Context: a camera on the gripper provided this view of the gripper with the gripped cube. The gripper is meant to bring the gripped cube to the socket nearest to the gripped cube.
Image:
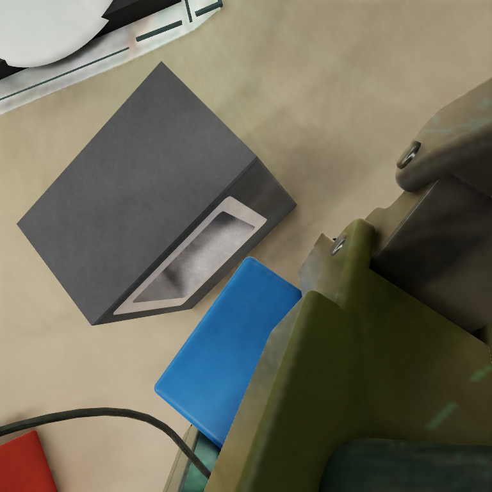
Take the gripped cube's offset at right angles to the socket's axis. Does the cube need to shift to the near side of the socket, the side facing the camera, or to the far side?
far
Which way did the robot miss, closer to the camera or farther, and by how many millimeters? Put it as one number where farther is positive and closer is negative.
-27.2 mm
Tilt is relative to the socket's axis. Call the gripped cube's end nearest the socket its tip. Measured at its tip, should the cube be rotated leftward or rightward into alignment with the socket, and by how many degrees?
Rightward, 12°
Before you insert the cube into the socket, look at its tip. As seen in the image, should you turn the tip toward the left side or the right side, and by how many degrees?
The right side, 12 degrees
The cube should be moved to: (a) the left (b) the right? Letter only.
b
